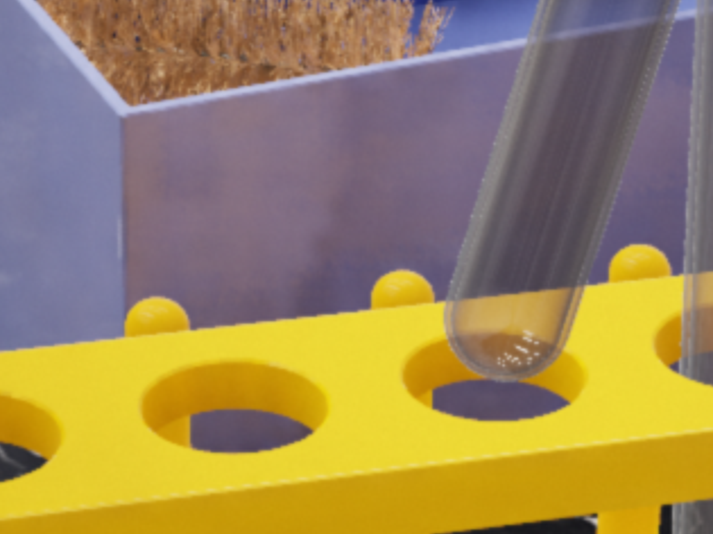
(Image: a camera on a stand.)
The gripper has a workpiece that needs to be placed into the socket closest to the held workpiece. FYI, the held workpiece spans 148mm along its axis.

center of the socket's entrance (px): [494, 374]
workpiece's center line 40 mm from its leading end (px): [581, 89]
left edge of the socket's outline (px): [402, 371]
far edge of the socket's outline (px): [495, 330]
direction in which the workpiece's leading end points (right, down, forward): [-0.28, 0.82, 0.51]
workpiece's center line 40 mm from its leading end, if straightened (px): [500, 62]
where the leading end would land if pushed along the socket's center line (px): [490, 411]
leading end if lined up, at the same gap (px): [495, 331]

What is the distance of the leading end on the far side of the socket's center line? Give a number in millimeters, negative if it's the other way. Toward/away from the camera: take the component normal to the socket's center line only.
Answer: -9.0

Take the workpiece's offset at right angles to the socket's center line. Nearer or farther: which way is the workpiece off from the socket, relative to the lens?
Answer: Nearer

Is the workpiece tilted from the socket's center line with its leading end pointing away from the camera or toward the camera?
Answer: away

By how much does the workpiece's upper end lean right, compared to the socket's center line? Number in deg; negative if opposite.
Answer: +13

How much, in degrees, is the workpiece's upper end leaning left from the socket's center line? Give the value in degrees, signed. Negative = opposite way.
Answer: -13
